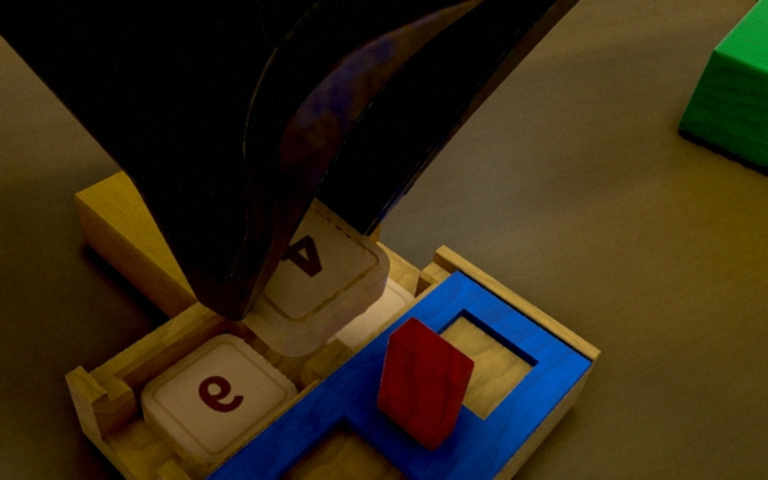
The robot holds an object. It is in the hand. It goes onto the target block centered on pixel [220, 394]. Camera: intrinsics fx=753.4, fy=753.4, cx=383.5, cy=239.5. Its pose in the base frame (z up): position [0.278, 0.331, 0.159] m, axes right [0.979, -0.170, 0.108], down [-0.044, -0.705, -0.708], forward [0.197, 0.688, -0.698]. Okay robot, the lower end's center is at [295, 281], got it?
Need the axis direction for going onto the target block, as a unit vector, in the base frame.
[0.00, 0.00, -1.00]
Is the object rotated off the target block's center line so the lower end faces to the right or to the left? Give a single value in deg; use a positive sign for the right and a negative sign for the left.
-2
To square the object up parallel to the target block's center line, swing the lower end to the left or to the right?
right
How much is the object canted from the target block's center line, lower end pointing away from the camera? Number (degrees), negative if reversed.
+4
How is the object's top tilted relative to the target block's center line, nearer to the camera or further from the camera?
nearer
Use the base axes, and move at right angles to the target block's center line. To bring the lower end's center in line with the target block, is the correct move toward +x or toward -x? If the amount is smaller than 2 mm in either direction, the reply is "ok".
-x
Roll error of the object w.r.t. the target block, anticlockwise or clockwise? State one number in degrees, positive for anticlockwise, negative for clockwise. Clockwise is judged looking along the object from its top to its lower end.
0
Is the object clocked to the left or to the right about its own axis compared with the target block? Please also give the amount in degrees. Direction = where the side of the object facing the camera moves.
0°
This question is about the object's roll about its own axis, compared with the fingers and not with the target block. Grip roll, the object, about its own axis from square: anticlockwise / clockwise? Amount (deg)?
2° anticlockwise
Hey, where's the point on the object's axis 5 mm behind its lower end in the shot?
[296, 264]
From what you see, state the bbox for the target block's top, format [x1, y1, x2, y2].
[129, 325, 309, 476]
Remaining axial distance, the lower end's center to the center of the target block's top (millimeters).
38.9 mm
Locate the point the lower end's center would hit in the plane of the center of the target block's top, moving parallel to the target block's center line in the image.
[290, 394]
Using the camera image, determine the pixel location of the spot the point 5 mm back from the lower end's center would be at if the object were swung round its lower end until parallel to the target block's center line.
[295, 263]
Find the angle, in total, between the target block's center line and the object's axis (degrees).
4
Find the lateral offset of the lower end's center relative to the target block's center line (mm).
15.8
